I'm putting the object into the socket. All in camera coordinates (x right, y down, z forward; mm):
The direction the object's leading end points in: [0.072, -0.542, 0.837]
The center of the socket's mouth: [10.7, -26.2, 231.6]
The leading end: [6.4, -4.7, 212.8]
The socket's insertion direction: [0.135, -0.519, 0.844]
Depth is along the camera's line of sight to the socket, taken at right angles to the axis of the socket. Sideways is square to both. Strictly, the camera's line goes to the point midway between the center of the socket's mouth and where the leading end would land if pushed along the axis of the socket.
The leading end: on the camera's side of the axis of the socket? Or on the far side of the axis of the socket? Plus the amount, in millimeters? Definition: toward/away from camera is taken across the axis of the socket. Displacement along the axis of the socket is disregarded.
far side, 8.4 mm
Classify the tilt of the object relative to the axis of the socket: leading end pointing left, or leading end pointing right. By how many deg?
left, 4°
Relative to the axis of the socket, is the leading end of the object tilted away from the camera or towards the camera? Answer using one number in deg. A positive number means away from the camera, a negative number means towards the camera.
-1
